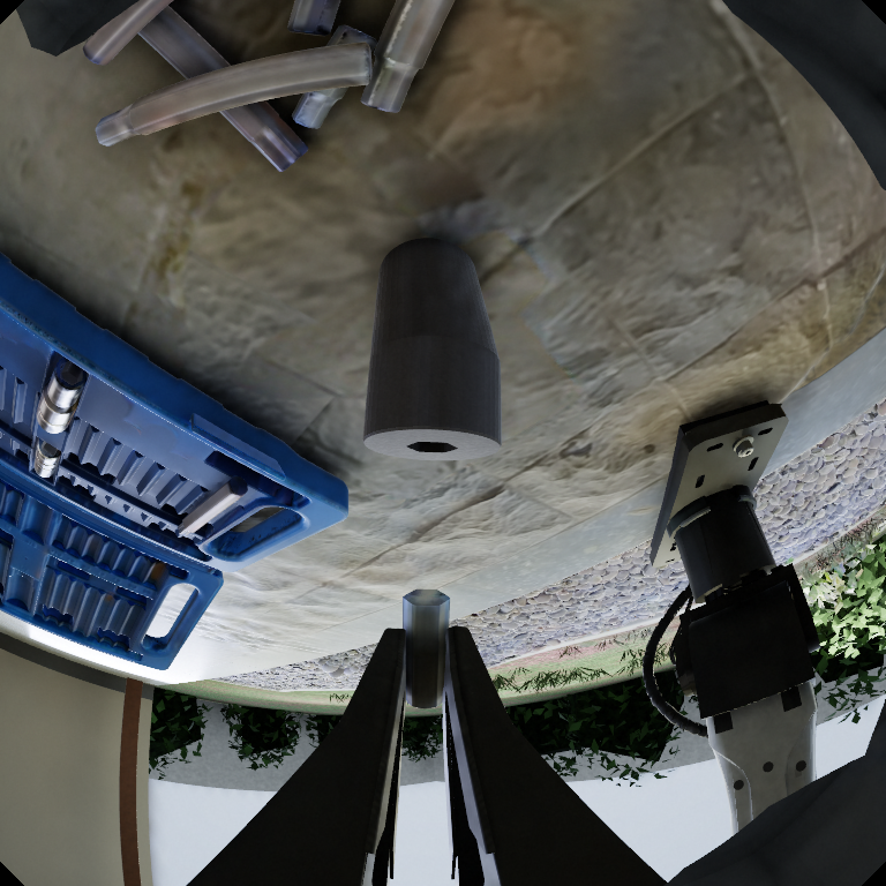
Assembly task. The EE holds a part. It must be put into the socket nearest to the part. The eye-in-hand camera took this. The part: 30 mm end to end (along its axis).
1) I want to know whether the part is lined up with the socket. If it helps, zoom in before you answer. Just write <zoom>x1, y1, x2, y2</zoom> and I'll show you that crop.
<zoom>250, 340, 710, 800</zoom>
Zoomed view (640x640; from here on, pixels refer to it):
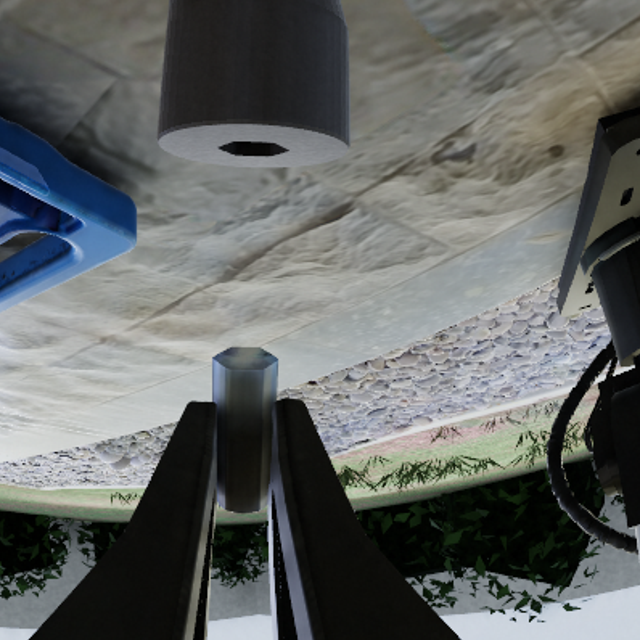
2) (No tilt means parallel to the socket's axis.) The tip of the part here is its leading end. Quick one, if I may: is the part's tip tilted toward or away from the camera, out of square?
Toward
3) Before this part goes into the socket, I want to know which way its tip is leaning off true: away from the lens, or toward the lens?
Toward the lens
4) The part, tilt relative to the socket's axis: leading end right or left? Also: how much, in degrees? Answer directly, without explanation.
0°
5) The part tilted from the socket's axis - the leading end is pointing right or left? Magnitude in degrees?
0°
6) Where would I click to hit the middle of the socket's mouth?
[253, 149]
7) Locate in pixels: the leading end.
[245, 355]
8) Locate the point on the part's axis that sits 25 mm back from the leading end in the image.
[243, 479]
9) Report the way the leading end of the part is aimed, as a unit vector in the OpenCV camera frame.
[0.03, -1.00, 0.00]
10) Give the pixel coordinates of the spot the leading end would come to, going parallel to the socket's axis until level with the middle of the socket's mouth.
[252, 151]
